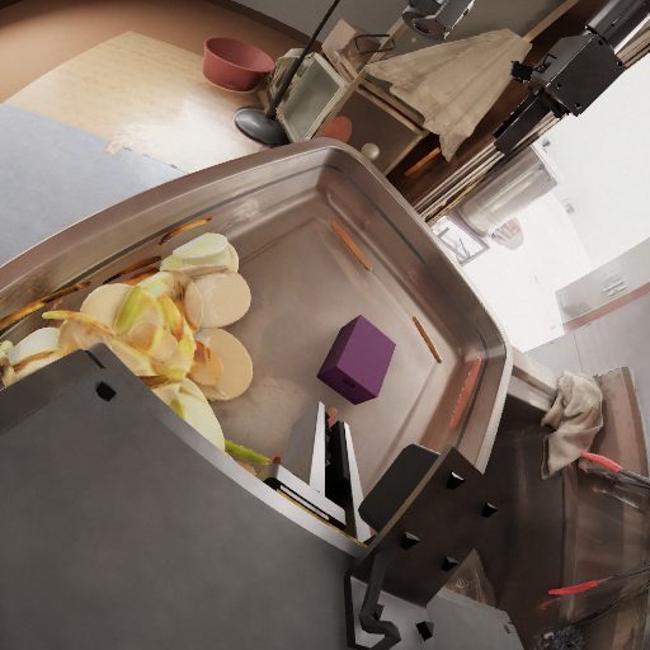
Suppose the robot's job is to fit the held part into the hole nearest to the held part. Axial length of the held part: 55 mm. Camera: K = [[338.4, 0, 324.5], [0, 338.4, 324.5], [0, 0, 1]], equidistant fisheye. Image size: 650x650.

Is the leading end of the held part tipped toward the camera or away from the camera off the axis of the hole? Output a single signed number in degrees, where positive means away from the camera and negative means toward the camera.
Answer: 0.0
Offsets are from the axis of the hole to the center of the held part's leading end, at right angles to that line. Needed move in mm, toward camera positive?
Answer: -5.0 mm
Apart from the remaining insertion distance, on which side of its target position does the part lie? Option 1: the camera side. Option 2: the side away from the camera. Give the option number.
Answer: 1
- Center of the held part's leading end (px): (334, 408)
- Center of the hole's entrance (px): (348, 383)
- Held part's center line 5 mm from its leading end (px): (331, 415)
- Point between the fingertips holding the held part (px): (320, 426)
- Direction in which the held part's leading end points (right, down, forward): [0.43, -0.66, 0.61]
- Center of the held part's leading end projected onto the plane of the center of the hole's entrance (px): (348, 378)
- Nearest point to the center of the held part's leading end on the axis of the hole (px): (335, 413)
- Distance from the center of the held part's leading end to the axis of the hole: 5.2 mm
